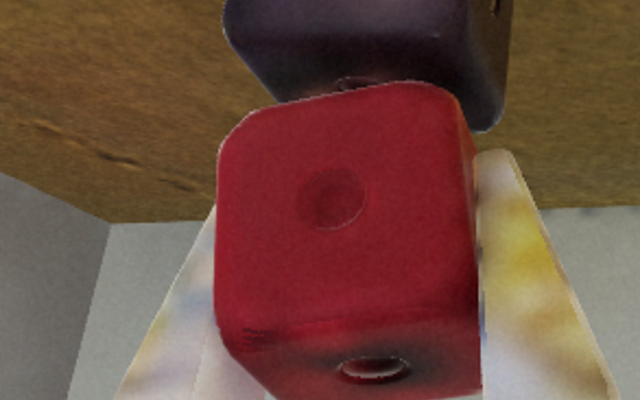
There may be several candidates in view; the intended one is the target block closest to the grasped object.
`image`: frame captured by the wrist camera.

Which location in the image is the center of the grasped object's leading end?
(360, 146)

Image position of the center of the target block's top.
(366, 93)

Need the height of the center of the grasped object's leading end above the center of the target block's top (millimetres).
7.5 mm

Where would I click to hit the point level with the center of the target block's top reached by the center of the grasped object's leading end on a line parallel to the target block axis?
(367, 98)

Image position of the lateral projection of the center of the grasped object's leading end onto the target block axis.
(360, 141)

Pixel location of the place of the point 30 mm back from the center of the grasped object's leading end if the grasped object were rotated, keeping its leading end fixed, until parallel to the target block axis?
(331, 357)

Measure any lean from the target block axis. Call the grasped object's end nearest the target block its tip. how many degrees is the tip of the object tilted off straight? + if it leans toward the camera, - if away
-11°

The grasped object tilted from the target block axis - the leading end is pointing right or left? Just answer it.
left

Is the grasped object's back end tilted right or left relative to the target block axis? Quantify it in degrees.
right, 10°

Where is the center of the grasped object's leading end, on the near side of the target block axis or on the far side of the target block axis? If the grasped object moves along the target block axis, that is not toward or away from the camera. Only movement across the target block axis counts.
far side

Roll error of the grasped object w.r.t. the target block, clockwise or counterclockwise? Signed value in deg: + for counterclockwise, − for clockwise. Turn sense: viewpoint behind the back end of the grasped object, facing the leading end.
-1

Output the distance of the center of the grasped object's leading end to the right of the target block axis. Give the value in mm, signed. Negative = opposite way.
0.1

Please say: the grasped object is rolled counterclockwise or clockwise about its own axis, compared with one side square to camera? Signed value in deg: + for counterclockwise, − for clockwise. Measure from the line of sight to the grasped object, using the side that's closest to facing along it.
14
